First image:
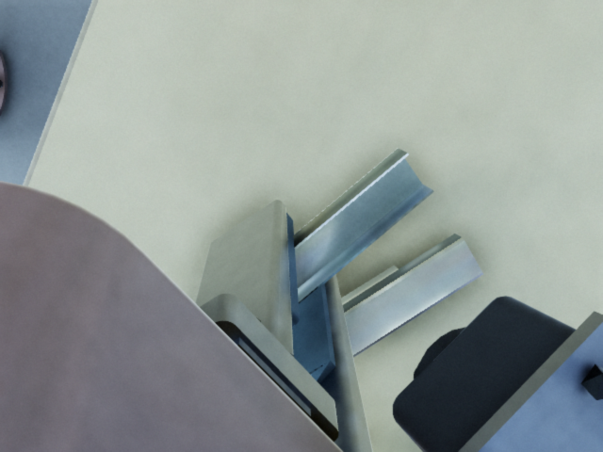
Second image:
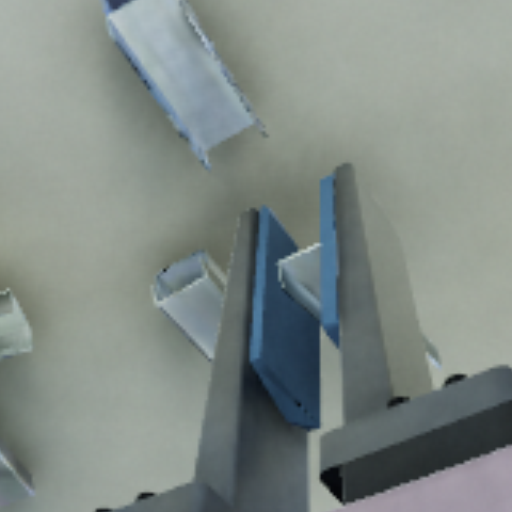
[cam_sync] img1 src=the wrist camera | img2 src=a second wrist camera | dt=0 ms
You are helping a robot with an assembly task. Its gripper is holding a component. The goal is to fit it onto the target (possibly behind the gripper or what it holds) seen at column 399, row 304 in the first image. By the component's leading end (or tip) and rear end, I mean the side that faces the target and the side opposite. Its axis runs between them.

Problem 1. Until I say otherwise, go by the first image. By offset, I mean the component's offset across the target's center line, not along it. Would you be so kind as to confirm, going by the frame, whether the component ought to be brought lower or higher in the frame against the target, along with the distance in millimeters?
Lower, 22.9 mm
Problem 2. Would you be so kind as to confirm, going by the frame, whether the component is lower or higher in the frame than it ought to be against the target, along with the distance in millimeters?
Higher, 22.9 mm
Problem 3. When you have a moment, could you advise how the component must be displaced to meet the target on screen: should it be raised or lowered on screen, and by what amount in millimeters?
Lowered, 22.9 mm
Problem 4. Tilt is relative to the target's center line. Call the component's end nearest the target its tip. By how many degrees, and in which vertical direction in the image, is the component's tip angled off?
8.1° up
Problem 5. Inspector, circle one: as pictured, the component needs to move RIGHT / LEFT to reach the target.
Right
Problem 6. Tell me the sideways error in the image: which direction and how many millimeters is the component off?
Left, 21.1 mm
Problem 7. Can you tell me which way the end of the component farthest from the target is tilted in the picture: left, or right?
Right
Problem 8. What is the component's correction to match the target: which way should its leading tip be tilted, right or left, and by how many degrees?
Right, 8.8 degrees
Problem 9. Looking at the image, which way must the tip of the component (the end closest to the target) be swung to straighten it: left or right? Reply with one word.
right
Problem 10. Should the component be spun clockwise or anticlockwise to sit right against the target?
clockwise
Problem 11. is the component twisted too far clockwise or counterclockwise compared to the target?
counterclockwise
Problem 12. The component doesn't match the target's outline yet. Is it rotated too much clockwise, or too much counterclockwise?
It's rotated too much counterclockwise.
